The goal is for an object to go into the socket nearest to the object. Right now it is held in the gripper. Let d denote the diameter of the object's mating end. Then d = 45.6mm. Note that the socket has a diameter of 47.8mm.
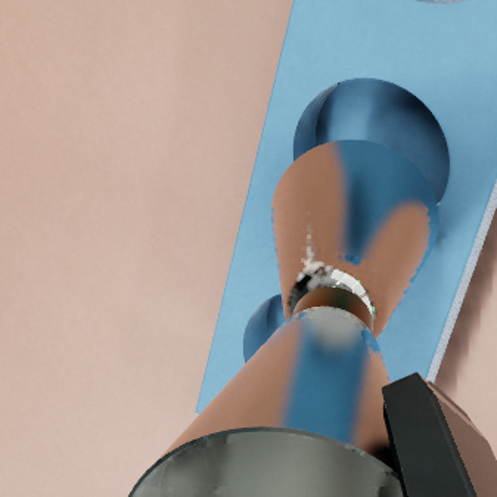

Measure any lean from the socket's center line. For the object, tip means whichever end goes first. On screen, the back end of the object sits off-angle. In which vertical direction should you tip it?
Up
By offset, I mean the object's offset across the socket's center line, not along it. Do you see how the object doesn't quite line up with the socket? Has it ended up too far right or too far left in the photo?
It's ended up too far right.
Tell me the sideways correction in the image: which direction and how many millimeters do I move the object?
Left, 2 mm
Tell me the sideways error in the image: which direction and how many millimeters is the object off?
Right, 2 mm
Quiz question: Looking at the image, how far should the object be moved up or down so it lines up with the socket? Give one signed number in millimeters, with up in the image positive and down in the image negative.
+11 mm
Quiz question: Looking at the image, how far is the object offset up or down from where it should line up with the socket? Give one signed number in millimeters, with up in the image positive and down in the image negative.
-11 mm
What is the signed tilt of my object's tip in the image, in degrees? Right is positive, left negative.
-15°
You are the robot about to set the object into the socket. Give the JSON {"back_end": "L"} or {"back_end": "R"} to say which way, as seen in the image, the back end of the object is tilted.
{"back_end": "R"}
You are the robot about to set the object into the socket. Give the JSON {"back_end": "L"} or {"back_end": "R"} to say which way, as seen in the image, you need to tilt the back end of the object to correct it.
{"back_end": "L"}
